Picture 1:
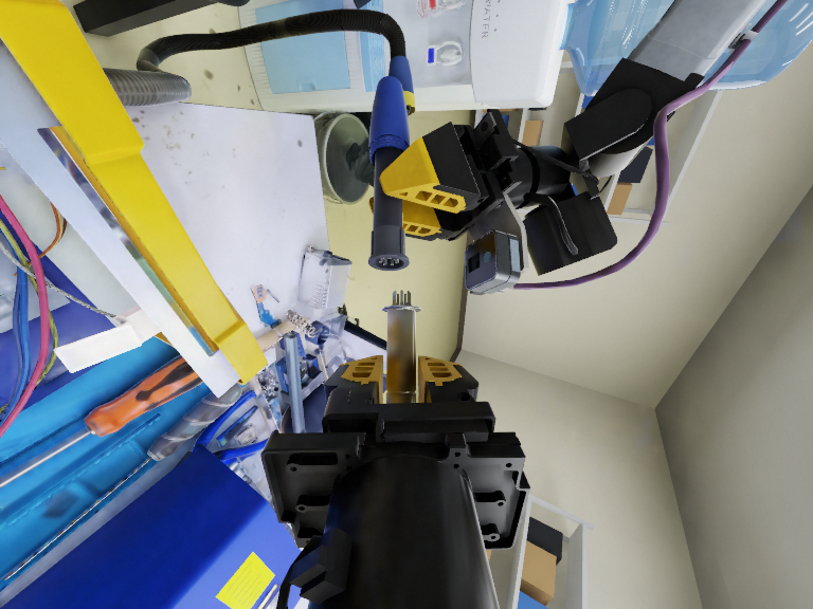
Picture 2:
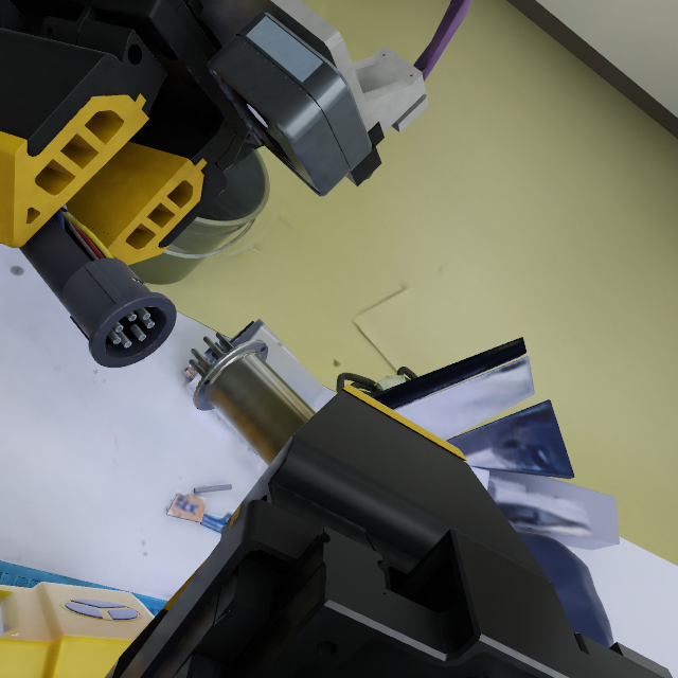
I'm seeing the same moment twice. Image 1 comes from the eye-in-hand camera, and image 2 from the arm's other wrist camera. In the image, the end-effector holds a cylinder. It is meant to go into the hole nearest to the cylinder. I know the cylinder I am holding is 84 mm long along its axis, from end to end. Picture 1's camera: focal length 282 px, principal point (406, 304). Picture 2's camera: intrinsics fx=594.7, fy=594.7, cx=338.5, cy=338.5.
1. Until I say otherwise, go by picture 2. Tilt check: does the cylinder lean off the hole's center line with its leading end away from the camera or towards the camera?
towards

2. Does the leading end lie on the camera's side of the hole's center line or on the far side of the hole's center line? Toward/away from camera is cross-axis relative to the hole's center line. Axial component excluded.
far side

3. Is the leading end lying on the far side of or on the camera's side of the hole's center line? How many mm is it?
far side, 2.7 mm

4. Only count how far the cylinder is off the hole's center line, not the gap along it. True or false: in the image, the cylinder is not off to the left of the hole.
True

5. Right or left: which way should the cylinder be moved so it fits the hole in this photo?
left

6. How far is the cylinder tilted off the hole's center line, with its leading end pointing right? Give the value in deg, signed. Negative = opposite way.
-2

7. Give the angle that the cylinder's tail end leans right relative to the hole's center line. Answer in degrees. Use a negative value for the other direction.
2
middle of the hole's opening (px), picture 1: (388, 263)
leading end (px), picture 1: (401, 291)
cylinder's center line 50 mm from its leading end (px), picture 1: (401, 360)
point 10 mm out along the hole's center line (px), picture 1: (388, 276)
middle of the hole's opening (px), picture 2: (136, 333)
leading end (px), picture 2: (205, 347)
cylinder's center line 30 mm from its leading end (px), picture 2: (267, 412)
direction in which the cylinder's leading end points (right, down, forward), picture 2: [-0.69, -0.65, 0.31]
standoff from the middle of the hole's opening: 18.5 mm
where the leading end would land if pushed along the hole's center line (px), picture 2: (172, 311)
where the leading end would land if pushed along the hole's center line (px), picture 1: (401, 268)

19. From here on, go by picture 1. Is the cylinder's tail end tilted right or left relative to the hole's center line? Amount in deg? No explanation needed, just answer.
0°
